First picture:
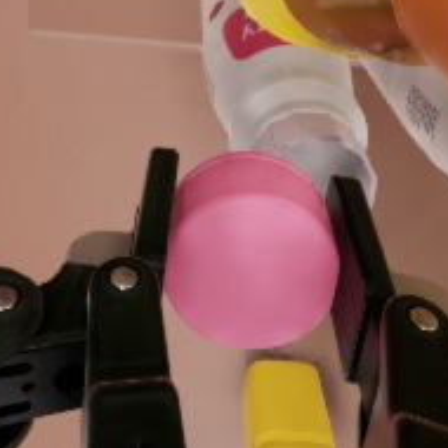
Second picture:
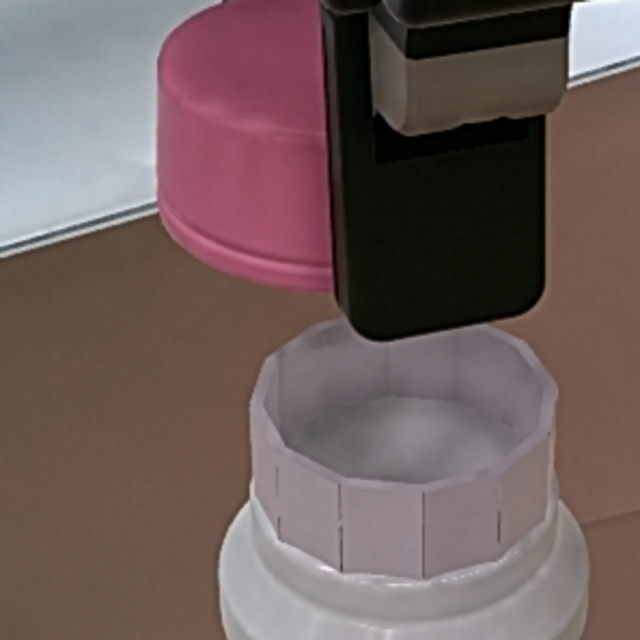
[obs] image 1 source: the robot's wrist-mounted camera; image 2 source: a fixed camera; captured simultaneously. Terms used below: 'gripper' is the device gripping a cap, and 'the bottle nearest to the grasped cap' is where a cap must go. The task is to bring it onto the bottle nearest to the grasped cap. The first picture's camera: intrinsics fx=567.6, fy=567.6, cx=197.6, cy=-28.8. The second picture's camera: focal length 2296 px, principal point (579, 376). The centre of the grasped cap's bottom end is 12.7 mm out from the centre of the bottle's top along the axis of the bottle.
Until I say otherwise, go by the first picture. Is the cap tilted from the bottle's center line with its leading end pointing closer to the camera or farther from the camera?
farther
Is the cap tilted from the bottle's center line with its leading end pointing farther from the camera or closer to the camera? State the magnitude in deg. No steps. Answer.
farther, 4°
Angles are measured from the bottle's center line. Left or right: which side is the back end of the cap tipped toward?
Left
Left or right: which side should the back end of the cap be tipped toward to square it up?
Right
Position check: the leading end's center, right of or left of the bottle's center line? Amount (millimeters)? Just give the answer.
left, 19.1 mm
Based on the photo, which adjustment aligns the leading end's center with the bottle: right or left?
right
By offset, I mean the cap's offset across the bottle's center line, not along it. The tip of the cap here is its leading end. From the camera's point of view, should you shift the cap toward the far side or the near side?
The far side
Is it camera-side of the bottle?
Yes.
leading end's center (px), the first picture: (246, 221)
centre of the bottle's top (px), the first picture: (314, 189)
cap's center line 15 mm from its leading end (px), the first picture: (249, 264)
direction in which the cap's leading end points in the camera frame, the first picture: [0.03, -0.21, 0.98]
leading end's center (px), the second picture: (334, 209)
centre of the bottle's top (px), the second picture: (405, 395)
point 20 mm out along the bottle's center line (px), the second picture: (405, 242)
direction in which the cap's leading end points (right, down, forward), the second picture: [-0.08, 0.84, 0.53]
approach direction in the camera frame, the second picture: [-0.04, 0.80, 0.59]
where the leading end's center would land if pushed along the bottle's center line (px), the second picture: (336, 301)
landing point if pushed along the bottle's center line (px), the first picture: (242, 188)
